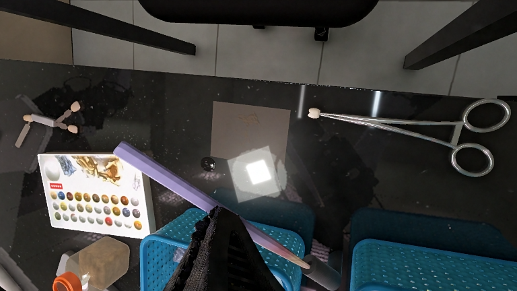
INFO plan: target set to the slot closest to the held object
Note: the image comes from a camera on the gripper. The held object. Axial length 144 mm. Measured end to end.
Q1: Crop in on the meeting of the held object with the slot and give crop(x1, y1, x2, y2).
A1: crop(270, 191, 370, 291)
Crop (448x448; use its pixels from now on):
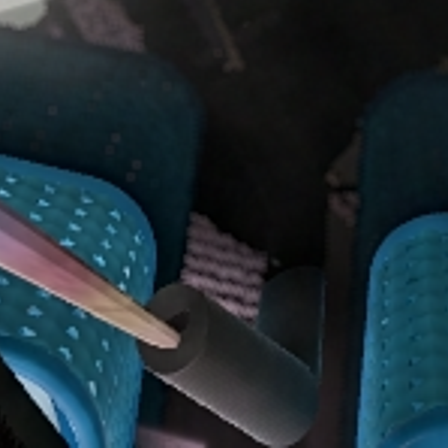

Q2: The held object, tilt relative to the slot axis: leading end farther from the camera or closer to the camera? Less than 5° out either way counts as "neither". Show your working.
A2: Leading end at [174, 345]
30 mm back along its center line: [44, 262]
If it were straight, that would be at [46, 260]
The difference has a component of 0.8 px farther from the camera
At about 4.71 px/mm, that's 0.8 / 4.71 = 0.2 mm
Its tail end leans asin(0.2 / 30) = 0° that way
Answer: neither

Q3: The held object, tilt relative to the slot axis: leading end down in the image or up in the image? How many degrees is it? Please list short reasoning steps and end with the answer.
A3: Leading end at [174, 345]
30 mm back along its center line: [44, 262]
If it were straight, that would be at [46, 260]
The difference has a component of 2.9 px down in the image
At about 7.28 px/mm, that's 2.9 / 7.28 = 0.4 mm
Its tail end leans asin(0.4 / 30) = 1° that way, so its leading end points up in the image
Answer: Up, 1°

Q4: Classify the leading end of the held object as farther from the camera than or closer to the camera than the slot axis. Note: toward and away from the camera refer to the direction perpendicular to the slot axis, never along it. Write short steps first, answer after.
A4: Leading end at [174, 345], slot at [171, 327]
Gap along the axis ≈ 1.6 mm
Pushed straight in, it lands at [180, 349]
Its miss has a component of 18.1 px closer to the camera
Scale that way ≈ 5.04 px/mm
Offset = 18.1 / 5.04 = 3.6 mm
Answer: Closer

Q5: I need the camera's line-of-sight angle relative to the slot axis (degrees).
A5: 43°

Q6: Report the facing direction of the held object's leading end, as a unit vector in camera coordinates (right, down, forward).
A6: [0.70, 0.58, 0.42]
